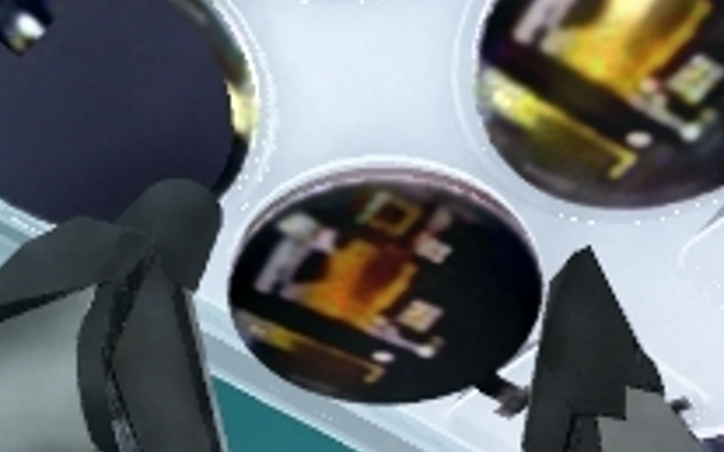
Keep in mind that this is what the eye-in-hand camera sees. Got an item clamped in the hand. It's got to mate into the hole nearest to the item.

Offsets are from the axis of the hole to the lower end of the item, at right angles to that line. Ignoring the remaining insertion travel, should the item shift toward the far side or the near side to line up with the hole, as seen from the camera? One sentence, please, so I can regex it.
It should shift toward the far side.
